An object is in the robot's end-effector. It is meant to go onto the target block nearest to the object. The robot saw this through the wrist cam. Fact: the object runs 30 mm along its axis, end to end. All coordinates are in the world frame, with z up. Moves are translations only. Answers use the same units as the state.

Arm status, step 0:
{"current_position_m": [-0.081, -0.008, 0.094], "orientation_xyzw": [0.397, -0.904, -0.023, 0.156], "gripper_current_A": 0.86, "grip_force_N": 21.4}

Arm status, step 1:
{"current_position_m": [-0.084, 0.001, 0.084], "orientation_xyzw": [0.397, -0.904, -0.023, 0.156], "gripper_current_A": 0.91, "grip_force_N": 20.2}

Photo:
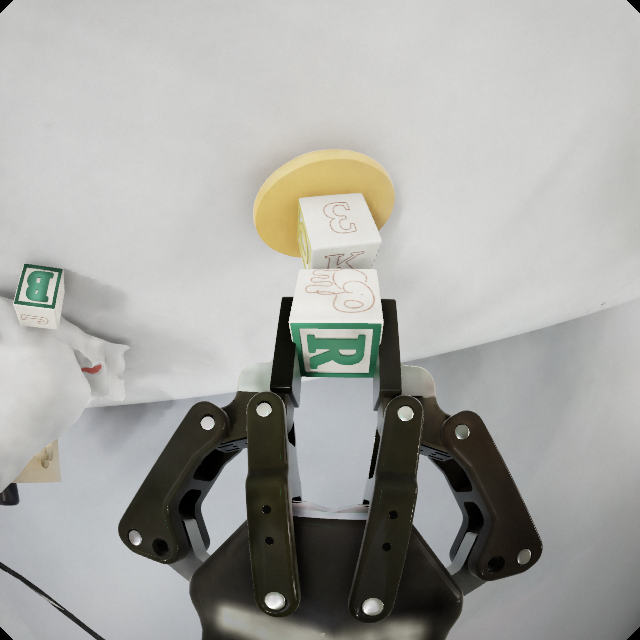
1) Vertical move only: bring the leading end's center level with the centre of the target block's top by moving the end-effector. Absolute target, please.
[-0.084, 0.001, 0.069]
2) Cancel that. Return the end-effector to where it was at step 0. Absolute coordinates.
[-0.081, -0.008, 0.094]
